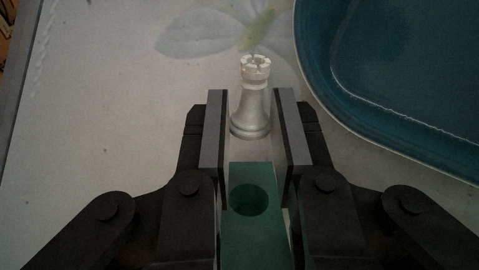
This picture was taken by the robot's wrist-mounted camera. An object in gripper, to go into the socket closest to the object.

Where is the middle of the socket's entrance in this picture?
(248, 199)
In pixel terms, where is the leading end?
(248, 128)
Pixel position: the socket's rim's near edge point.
(247, 216)
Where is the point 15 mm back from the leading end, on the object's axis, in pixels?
(252, 95)
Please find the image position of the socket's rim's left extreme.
(228, 197)
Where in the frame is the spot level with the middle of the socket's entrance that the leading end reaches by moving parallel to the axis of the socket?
(244, 186)
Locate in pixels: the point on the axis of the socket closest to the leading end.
(254, 140)
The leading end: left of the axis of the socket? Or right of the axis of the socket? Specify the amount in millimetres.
2.7 mm left
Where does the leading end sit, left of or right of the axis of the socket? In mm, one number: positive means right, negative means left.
-2.7
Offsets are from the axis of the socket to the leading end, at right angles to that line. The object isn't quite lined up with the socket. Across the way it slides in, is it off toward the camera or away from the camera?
away
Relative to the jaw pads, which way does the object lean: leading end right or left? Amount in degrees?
4 degrees left
